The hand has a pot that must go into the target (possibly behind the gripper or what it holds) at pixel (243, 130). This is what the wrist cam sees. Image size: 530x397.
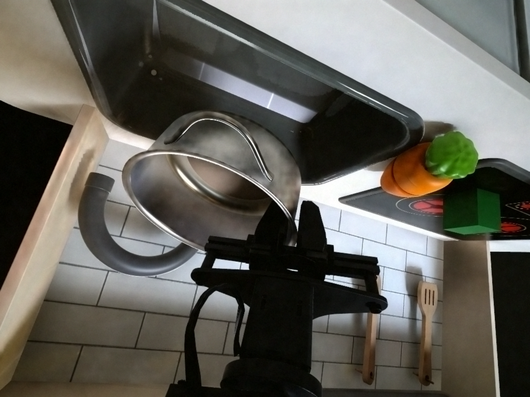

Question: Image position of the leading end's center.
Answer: (234,166)

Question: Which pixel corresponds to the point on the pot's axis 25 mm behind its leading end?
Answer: (223,189)

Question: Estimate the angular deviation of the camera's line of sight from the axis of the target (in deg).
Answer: 62

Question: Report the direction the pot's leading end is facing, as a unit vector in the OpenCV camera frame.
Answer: [0.27, -0.77, 0.58]

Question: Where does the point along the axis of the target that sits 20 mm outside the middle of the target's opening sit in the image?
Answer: (239,152)

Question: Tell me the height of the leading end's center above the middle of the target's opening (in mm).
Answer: 33.4

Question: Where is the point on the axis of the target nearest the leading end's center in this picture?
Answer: (235,167)

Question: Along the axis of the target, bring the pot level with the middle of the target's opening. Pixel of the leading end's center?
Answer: (243,130)

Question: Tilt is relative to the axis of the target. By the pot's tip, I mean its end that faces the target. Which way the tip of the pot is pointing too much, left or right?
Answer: It points too much to the right.

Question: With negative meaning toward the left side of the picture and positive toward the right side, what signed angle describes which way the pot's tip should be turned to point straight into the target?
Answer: -10°

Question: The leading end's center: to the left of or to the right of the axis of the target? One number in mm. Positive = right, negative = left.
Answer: -0.8

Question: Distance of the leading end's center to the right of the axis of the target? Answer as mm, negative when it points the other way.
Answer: -0.8

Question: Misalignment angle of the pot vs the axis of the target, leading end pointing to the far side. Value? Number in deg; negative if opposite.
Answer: +20
